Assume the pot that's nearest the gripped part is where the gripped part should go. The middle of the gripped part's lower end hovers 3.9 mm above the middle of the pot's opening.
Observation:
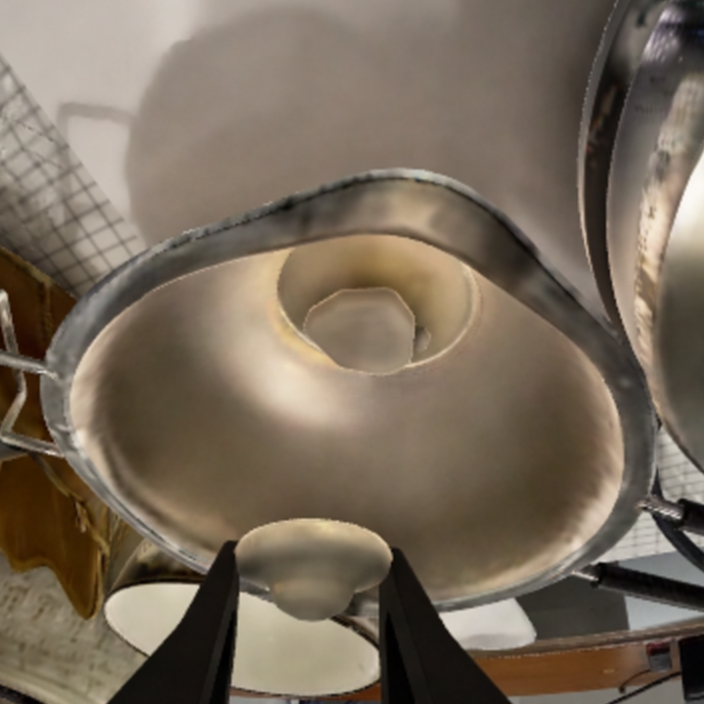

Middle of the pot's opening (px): (345, 483)
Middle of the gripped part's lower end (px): (313, 547)
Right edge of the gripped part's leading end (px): (388, 550)
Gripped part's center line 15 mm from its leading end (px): (311, 609)
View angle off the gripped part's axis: 67°
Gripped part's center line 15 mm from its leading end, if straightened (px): (301, 606)
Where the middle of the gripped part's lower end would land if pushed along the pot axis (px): (315, 533)
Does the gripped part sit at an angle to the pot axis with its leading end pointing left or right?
Left
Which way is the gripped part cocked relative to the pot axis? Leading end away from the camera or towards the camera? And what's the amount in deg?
Towards, 6°
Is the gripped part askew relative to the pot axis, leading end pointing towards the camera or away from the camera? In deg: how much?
Towards, 6°
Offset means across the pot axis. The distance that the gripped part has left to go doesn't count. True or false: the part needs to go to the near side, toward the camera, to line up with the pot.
True
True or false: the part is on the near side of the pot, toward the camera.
False
